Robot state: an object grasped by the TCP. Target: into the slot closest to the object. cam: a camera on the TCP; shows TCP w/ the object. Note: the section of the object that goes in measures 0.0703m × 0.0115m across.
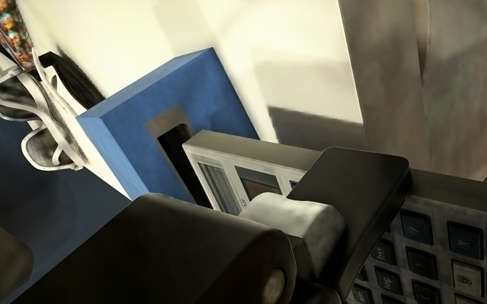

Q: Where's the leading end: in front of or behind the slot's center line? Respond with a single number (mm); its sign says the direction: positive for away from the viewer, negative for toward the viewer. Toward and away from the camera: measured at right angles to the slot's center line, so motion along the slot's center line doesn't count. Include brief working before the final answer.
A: Leading end at x=225, y=206, slot at x=214, y=202
Gap along the axis ≈ 9.6 mm
Pushed straight in, it lands at x=213, y=202
Its miss has a component of 0.5 px toward the viewer
Scale that way ≈ 2.07 px/mm
Offset = 0.5 / 2.07 = 0.2 mm
=> -0.2
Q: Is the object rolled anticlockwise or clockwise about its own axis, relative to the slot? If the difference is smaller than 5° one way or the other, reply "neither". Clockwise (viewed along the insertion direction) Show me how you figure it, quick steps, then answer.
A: Across its leading end, its midline runs from x=216, y=216 to x=234, y=197
Matched to the slot, that would run from x=216, y=215 to x=234, y=197
So it's rolled about 2° anticlockwise
=> neither
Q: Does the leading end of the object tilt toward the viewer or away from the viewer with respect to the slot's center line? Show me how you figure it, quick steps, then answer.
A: If it were straight, the object would be seen about 33° from end-on
It's seen about 48° from end-on
Its tail end leans 48 - 33 = 15° away from the viewer, so its leading end points toward the viewer
=> Toward
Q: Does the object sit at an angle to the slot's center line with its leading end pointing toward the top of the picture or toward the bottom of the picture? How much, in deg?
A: 1° up
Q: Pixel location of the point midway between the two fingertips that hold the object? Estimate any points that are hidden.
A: x=402, y=242
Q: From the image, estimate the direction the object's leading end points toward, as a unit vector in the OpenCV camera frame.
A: [-0.73, -0.16, 0.67]
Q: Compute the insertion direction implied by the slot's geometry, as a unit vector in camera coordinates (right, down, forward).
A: [-0.55, -0.07, 0.83]
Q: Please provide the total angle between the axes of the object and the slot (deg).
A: 15
